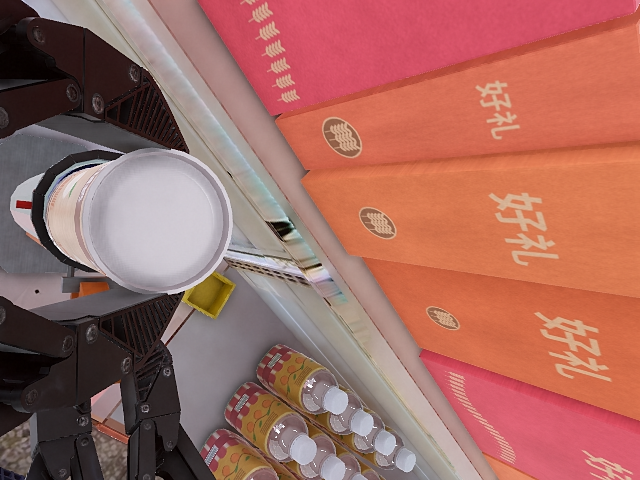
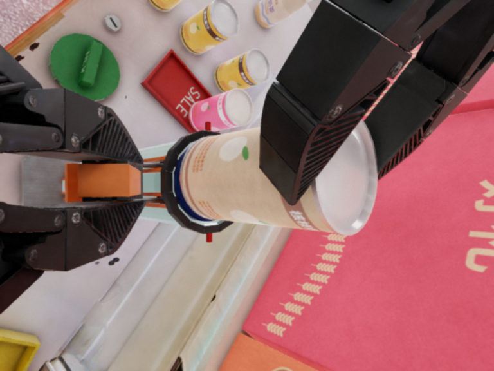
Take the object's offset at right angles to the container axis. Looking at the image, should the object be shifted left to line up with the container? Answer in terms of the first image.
No
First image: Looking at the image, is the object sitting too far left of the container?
Yes
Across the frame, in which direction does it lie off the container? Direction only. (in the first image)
left
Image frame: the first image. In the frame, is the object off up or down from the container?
down
